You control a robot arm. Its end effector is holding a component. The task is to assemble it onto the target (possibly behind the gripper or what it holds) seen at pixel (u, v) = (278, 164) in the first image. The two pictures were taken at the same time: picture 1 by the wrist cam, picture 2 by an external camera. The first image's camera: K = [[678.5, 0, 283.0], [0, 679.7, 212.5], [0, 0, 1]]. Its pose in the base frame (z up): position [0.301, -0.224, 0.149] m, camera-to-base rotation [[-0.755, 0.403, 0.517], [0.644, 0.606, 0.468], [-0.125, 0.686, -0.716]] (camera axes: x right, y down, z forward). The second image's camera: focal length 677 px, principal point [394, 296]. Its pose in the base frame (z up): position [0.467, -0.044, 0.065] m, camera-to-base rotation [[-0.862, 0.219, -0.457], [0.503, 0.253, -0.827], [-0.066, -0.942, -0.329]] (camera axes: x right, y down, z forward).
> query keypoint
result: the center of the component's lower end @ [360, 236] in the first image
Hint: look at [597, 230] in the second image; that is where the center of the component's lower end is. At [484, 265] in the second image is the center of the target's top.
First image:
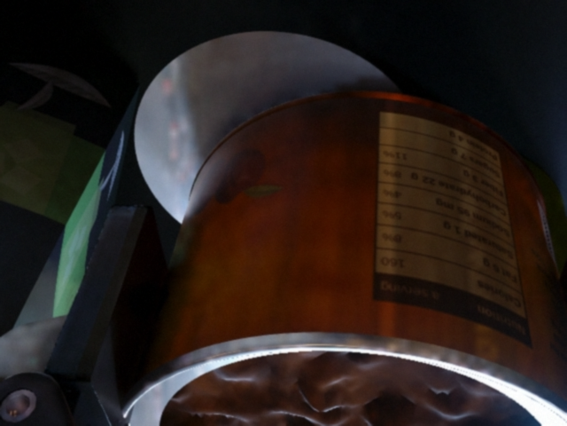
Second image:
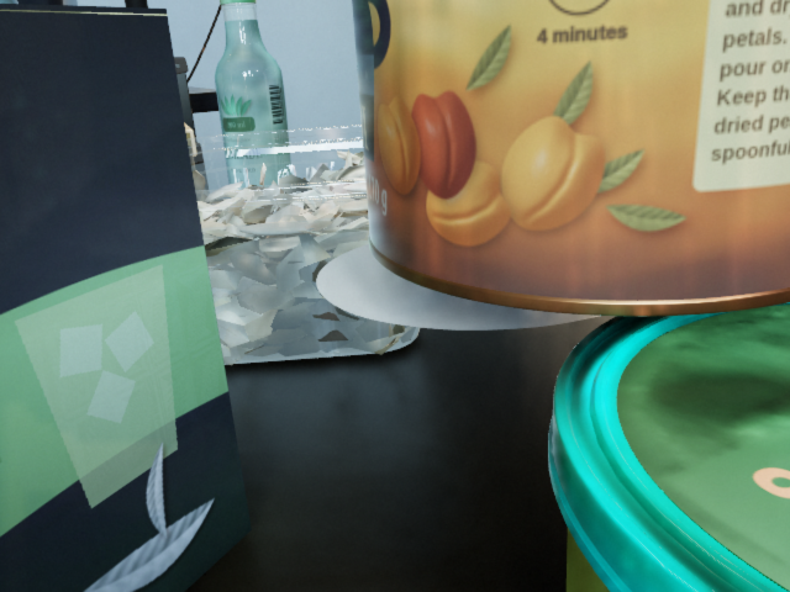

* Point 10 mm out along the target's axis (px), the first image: [272, 192]
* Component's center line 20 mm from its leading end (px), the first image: [357, 301]
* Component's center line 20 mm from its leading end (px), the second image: [602, 119]
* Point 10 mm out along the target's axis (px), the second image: [483, 219]
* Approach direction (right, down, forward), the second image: [0.07, 0.94, 0.33]
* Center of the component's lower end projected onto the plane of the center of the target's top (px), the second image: [595, 282]
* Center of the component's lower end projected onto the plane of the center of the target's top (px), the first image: [362, 207]

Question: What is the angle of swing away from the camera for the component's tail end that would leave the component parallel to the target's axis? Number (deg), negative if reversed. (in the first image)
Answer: -1

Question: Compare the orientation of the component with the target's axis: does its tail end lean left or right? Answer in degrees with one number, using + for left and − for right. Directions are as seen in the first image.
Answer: -1

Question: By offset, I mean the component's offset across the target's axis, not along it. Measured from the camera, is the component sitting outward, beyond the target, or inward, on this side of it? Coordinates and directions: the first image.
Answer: Outward

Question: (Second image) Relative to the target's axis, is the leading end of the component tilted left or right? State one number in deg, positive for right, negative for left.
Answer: 0
